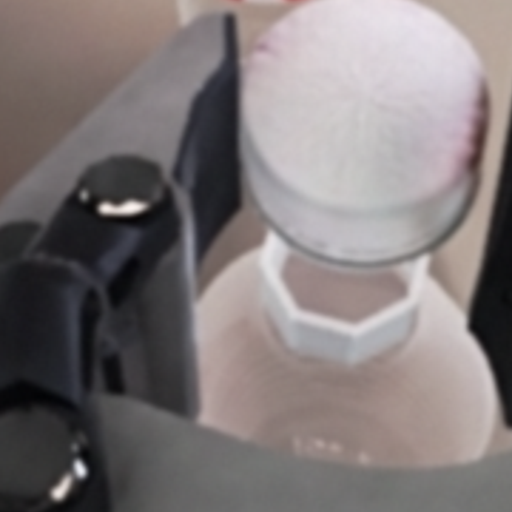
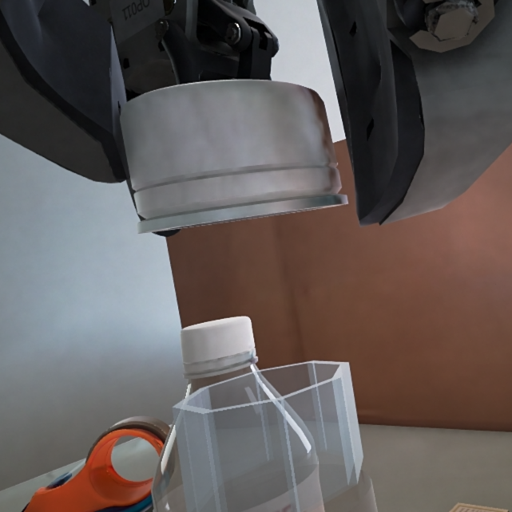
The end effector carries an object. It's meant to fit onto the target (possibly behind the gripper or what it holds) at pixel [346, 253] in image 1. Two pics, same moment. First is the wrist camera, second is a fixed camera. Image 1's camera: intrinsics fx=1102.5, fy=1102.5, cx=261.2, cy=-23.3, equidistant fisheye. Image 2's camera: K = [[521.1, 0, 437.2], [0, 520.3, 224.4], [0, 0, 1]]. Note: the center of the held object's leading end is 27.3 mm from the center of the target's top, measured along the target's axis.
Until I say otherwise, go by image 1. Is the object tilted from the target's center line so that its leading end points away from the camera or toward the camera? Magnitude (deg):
away, 5.1°

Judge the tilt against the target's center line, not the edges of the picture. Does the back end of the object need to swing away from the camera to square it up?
Yes

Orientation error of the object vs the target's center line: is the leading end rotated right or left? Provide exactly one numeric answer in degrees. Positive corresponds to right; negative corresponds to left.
0.3

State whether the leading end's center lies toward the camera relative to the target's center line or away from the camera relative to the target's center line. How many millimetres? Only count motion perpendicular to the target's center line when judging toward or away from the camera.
away, 3.0 mm

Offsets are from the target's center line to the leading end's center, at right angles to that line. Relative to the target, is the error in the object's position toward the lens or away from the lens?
Away from the lens

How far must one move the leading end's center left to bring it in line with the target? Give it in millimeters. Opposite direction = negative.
0.7

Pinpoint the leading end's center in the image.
(362, 157)

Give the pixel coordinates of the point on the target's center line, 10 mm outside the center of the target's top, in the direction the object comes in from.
(349, 227)

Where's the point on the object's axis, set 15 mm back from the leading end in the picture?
(367, 110)

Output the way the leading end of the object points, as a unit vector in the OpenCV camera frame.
[0.04, 0.54, 0.84]

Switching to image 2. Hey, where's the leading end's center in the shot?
(249, 217)

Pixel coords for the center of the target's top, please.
(266, 382)

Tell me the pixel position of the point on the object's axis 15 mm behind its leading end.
(235, 129)

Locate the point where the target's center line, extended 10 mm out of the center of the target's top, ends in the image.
(257, 321)

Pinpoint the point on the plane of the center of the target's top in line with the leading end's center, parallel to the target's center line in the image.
(273, 377)

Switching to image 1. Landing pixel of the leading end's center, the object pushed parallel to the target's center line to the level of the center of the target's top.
(352, 237)

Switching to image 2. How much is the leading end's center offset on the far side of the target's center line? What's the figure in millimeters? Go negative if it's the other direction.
2.8
